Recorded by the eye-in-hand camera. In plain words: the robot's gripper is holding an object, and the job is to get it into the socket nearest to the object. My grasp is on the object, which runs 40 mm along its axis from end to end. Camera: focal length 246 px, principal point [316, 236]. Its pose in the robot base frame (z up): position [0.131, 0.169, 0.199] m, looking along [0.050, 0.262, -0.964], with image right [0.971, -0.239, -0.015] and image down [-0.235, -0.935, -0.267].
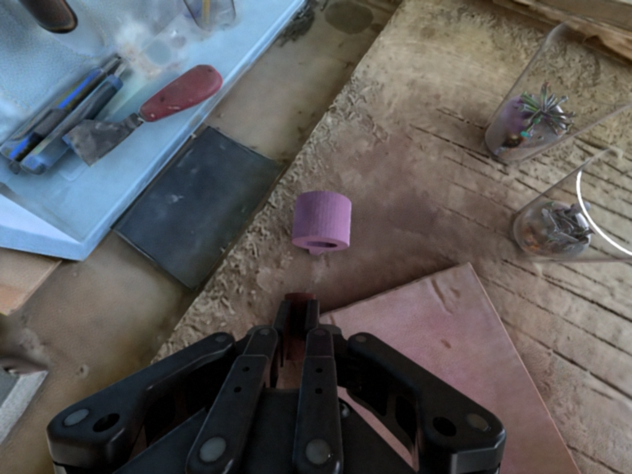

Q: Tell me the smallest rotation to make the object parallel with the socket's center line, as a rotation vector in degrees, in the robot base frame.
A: [3, -1, -5]
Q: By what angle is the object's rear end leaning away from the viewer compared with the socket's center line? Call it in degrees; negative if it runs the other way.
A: -3
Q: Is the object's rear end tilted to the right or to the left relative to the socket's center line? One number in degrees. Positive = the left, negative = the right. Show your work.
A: Leading end at [299, 293]
30 mm back along its center line: [298, 342]
If it were straight, that would be at [295, 342]
The difference has a component of 4.0 px to the right
At about 1.6 px/mm, that's 4.0 / 1.6 = 2.5 mm
Its rear end leans asin(2.5 / 30) = 5° that way, so its leading end points to the left
So: -5
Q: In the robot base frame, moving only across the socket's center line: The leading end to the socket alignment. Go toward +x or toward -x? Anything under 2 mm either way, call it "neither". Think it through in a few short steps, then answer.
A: Move to the right ≈ 10.3 mm, along [0.95, -0.32, -0.05]
Move away from the viewer ≈ -6.5 mm, along [-0.05, 0.02, -1.00]
x: 10.3 × 0.95 + -6.5 × -0.05 = 10.1 mm
So: +x
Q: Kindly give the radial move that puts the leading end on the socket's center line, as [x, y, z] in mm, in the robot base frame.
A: [10.0, -3.4, 5.9]
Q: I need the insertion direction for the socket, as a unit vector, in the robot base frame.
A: [0.32, 0.95, 0.00]
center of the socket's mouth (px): [319, 244]
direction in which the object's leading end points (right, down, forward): [0.00, -0.95, 0.32]
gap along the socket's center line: 32.7 mm
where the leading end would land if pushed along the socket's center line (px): [304, 245]
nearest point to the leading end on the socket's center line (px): [315, 294]
